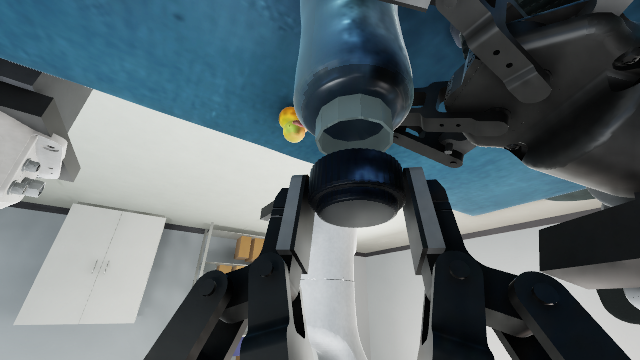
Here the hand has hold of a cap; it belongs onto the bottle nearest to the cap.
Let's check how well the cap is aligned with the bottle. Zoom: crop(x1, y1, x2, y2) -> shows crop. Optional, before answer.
crop(290, 90, 450, 250)
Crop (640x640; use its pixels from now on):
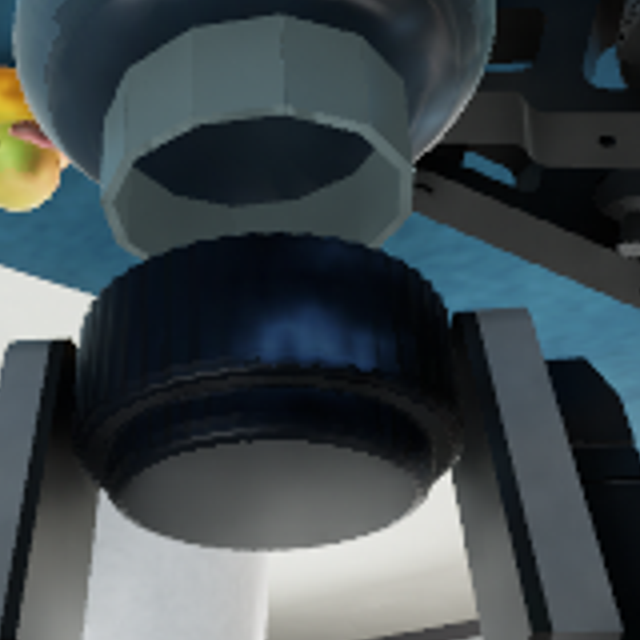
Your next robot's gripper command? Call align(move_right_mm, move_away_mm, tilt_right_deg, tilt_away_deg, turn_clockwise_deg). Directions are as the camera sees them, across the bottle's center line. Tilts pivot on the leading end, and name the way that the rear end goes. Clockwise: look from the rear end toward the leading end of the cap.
align(0.1, -6.4, 0, 4, 0)
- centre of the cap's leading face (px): (259, 339)
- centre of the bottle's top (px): (254, 210)
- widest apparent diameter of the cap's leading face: 368 px
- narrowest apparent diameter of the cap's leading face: 191 px
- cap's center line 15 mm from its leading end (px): (263, 458)
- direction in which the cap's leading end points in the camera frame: [0.04, -0.87, 0.50]
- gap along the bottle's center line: 13.4 mm
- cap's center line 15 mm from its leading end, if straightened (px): (264, 461)
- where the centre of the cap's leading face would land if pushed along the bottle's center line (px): (255, 240)
